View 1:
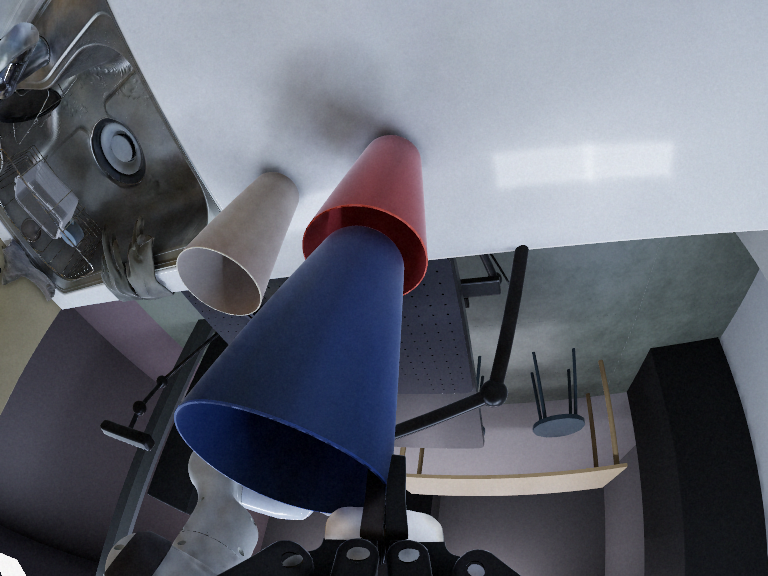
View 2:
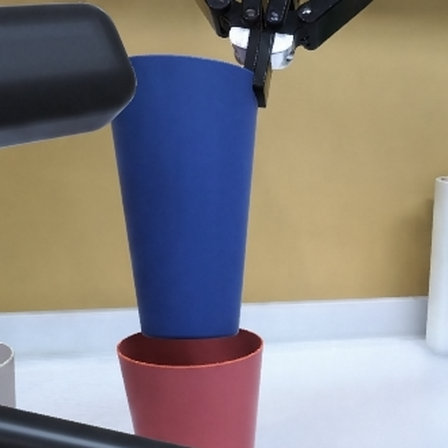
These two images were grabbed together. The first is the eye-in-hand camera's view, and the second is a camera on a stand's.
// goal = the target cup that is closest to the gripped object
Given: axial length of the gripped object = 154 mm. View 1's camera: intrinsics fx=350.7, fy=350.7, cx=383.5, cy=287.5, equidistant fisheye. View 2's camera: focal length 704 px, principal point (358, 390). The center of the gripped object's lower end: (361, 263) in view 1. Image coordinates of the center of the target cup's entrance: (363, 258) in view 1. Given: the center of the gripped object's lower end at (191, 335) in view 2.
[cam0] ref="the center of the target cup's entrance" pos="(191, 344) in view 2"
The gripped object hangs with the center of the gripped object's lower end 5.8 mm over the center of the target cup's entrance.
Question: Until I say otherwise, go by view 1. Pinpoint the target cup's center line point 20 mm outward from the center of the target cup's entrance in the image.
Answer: (357, 278)
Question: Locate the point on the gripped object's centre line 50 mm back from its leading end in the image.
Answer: (342, 308)
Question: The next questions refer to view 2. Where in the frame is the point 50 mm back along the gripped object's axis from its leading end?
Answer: (188, 254)
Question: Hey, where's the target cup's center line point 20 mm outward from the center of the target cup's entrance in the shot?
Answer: (189, 313)
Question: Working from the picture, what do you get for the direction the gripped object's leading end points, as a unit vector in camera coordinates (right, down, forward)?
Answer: [-0.01, 0.99, 0.17]
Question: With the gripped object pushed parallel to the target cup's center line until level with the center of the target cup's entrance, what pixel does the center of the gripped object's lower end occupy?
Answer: (191, 343)
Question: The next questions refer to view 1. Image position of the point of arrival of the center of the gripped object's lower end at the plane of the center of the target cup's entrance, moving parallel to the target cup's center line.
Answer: (363, 257)
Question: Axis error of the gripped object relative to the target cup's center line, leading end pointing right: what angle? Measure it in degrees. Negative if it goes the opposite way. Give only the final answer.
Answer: 4
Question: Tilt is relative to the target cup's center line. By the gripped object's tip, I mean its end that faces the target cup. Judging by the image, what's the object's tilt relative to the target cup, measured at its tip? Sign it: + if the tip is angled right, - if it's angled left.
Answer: 4°
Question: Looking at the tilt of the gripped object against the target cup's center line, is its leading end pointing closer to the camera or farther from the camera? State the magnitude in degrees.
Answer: farther, 11 deg
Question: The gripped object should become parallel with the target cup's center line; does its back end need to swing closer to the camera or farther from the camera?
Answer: farther
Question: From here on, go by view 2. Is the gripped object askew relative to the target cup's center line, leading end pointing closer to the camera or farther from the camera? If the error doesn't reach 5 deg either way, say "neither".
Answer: closer
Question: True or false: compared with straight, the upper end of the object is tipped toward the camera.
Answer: False
